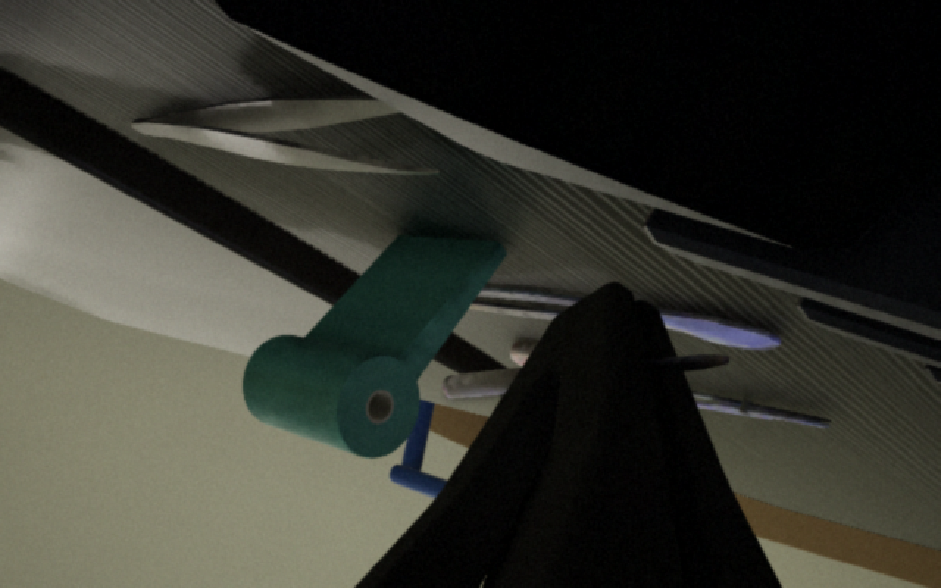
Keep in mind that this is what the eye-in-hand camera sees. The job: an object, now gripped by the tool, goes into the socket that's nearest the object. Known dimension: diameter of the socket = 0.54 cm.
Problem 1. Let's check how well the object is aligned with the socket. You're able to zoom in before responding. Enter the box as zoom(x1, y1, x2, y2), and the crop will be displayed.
zoom(330, 190, 620, 480)
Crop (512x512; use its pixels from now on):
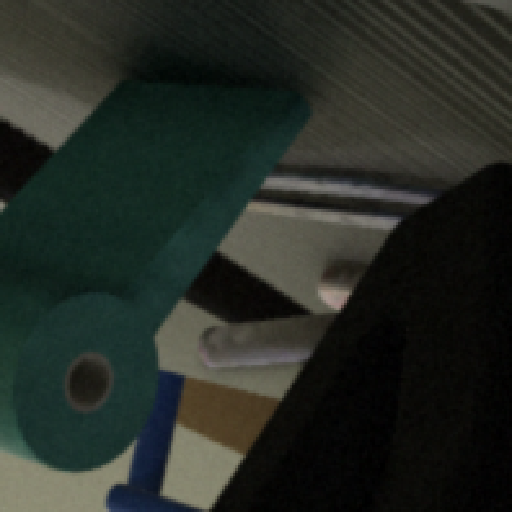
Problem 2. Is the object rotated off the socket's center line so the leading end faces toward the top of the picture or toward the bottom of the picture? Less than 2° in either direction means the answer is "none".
down
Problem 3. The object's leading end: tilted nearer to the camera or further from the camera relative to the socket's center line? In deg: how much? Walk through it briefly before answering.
Leading end at (214, 347)
20 mm back along its center line: (308, 337)
If it were straight, that would be at (355, 379)
The difference has a component of 47.0 px nearer to the camera
At about 7.58 px/mm, that's 47.0 / 7.58 = 6.2 mm
Its back end leans asin(6.2 / 20) = 18° that way, so its leading end points further from the camera
=> 18° further
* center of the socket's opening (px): (88, 382)
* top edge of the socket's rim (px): (94, 358)
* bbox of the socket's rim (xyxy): [68, 357, 108, 406]
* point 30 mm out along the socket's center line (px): (275, 433)
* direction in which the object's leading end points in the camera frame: [-0.44, 0.13, 0.89]
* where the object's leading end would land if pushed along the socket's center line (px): (99, 320)
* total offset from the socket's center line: 6.8 mm
